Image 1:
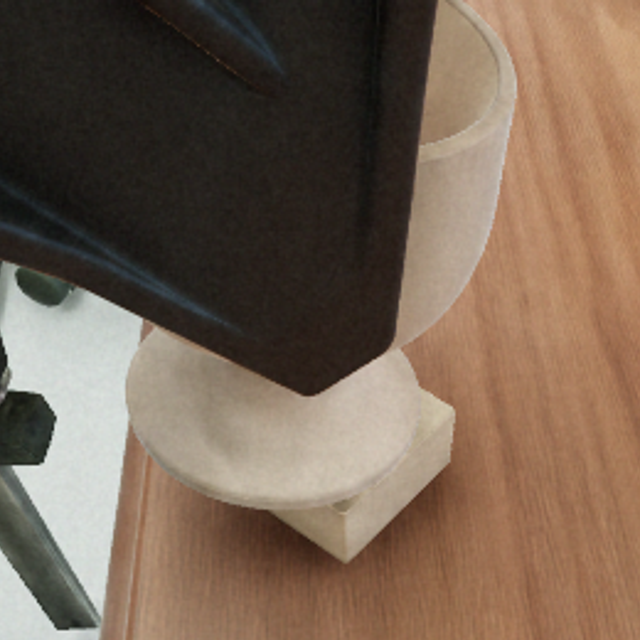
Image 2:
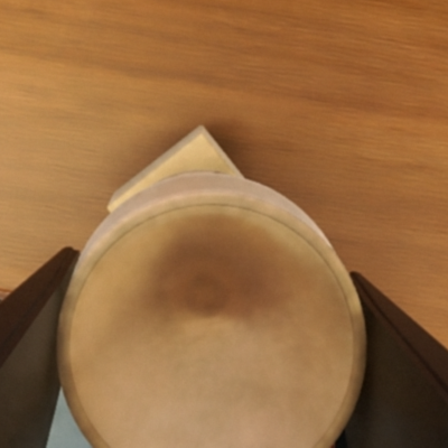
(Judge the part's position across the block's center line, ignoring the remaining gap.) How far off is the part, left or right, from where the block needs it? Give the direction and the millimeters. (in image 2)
2.5 mm right
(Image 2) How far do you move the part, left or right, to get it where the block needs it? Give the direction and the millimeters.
2.5 mm left
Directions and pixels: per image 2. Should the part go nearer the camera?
Yes
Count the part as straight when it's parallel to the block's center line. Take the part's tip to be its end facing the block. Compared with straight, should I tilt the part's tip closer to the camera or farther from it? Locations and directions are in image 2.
Closer to the camera.
